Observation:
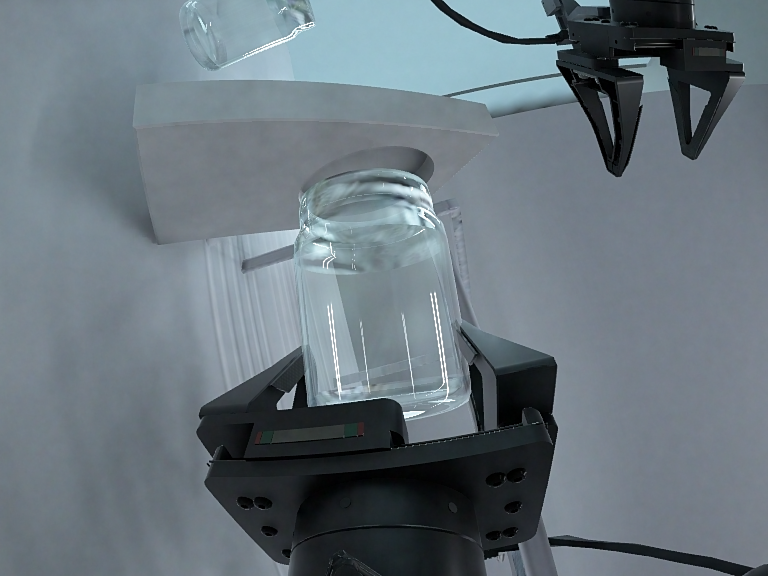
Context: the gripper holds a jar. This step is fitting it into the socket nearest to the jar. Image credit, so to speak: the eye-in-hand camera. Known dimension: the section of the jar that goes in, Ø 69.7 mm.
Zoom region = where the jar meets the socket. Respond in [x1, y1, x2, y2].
[180, 80, 530, 430]
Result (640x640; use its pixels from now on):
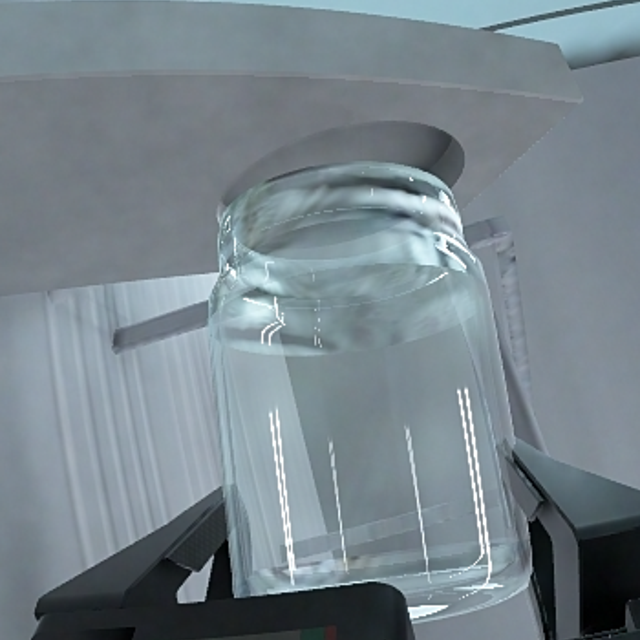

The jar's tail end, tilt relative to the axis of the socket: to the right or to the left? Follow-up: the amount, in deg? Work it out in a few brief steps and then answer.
Leading end at (337,219)
50 mm back along its center line: (358,387)
If it were straight, that would be at (381,383)
The difference has a component of 22.9 px to the left
At about 3.69 px/mm, that's 22.9 / 3.69 = 6.2 mm
Its tail end leans asin(6.2 / 50) = 7° that way, so its leading end points to the right
So: Left, 7°

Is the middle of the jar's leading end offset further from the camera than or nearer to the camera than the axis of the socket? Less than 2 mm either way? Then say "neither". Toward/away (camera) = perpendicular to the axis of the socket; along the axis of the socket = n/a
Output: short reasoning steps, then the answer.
Leading end at (337,219), socket at (343,193)
Gap along the axis ≈ 4.0 mm
Pushed straight in, it lands at (333,207)
Its miss has a component of 11.0 px further from the camera
Scale that way ≈ 1.49 px/mm
Offset = 11.0 / 1.49 = 7.4 mm
So: Further

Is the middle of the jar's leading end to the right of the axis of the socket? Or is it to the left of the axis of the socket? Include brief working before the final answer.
Leading end at (337,219), socket at (343,193)
Gap along the axis ≈ 4.0 mm
Pushed straight in, it lands at (333,207)
Its miss has a component of 12.5 px to the left
Scale that way ≈ 3.49 px/mm
Offset = 12.5 / 3.49 = 3.6 mm
So: Left

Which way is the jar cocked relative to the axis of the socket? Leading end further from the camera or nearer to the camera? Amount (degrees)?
Further, 1°

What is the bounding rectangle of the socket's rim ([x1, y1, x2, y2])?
[217, 120, 465, 249]

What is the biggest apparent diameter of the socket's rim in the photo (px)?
254 px

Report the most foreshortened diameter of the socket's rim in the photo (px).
113 px

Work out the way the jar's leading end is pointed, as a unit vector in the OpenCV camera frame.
[-0.13, -0.97, 0.21]

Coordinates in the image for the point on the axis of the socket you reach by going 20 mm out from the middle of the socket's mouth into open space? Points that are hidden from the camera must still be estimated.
(360,256)

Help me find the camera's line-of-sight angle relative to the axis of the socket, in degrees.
64°

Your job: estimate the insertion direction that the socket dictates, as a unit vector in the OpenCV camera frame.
[-0.25, -0.95, 0.19]

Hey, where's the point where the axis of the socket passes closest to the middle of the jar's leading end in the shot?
(346,205)
